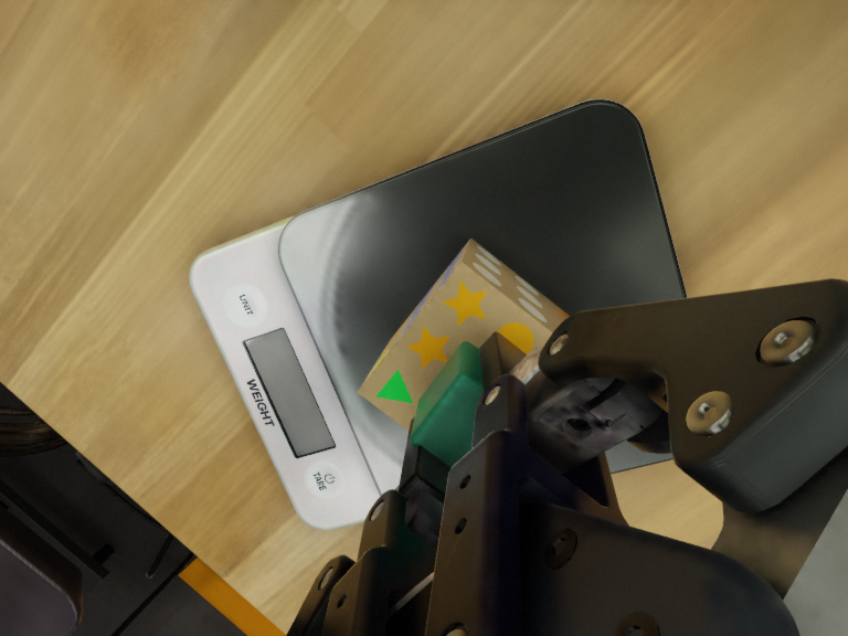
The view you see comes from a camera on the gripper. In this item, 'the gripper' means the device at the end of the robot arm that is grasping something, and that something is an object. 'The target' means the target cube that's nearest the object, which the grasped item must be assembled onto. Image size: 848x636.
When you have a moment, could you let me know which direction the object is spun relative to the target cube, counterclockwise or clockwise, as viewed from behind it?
Counterclockwise

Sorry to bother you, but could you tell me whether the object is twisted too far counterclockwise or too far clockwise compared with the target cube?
Counterclockwise

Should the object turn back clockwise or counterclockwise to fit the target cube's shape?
clockwise

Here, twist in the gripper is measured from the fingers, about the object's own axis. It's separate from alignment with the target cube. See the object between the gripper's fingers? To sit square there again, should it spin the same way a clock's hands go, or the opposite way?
It should spin the same way as a clock's hands, by 6°.

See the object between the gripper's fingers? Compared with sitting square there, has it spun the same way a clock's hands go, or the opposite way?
It has spun the opposite way to a clock's hands, by 6°.

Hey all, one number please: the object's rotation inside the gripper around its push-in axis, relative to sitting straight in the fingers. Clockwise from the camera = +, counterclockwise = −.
-6°

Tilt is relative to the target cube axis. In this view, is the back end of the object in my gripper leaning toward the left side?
No
